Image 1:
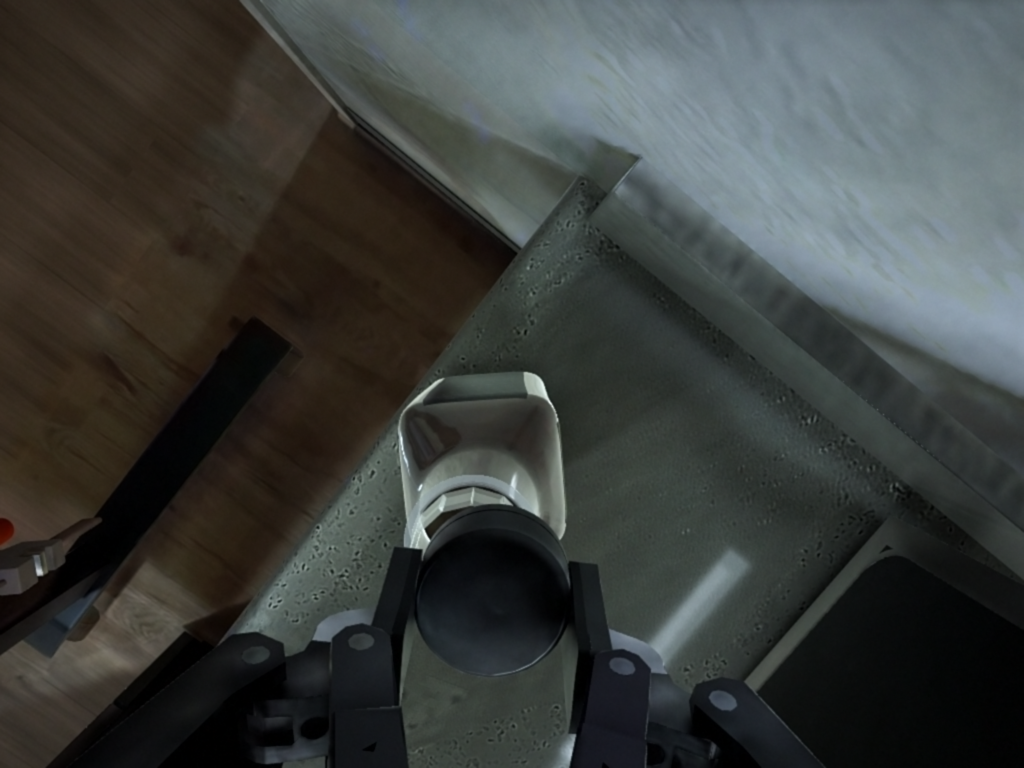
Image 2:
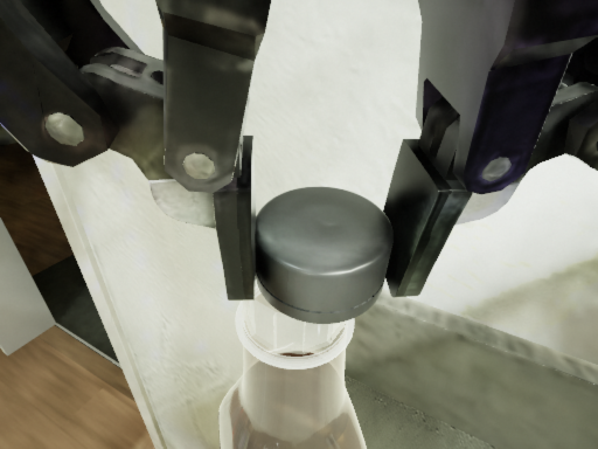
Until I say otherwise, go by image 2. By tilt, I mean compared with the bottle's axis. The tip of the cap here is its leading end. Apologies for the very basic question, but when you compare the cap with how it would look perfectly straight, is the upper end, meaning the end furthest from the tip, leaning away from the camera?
No
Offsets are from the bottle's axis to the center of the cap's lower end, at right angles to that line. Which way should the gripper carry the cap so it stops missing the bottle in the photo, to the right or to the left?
It should carry it to the left.
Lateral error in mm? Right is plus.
6.8 mm
